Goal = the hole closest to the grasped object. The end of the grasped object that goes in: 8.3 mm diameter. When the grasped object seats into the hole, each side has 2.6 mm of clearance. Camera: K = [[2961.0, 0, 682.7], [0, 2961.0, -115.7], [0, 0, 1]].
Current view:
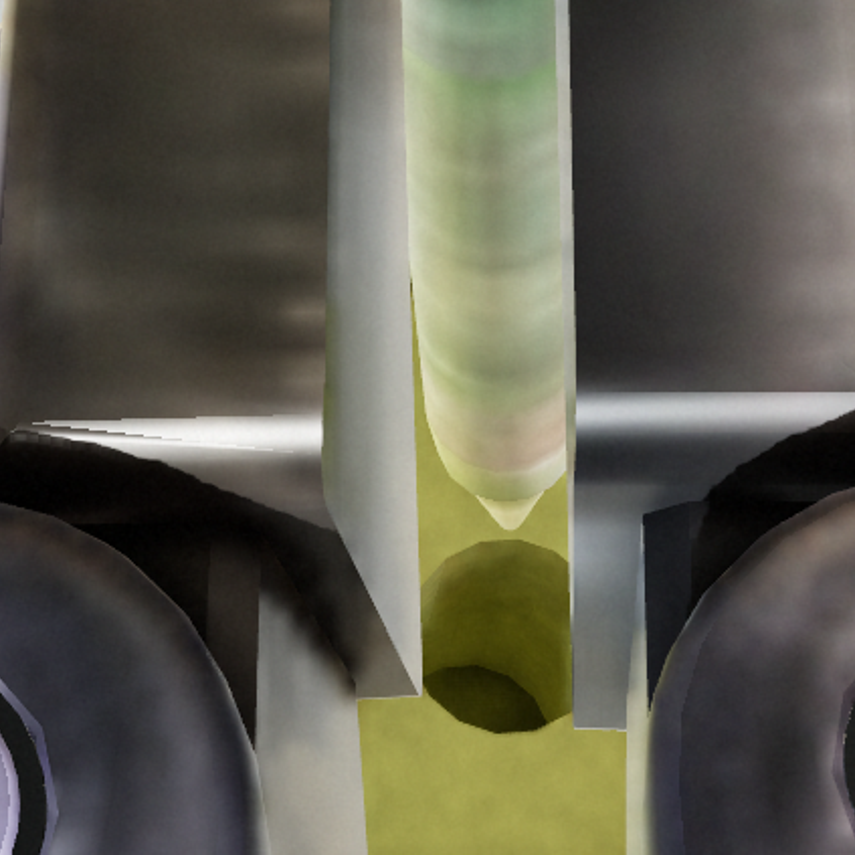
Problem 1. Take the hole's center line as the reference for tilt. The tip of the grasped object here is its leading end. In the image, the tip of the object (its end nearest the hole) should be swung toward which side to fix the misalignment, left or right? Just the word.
left

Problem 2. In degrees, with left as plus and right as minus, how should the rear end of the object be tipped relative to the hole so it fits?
-6°

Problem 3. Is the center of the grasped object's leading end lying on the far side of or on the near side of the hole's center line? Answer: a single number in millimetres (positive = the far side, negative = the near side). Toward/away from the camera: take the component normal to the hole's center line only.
-5.2

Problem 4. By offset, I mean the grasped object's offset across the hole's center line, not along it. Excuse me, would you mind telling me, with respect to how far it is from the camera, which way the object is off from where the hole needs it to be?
Too near the camera
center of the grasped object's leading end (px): (510, 518)
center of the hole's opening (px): (507, 634)
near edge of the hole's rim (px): (476, 729)
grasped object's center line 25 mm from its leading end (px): (504, 362)
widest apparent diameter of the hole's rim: 198 px
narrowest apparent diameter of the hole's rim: 191 px
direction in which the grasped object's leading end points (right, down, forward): [-0.04, 0.50, 0.86]
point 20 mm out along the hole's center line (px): (541, 540)
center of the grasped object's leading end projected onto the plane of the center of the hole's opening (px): (453, 696)
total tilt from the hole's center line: 7°
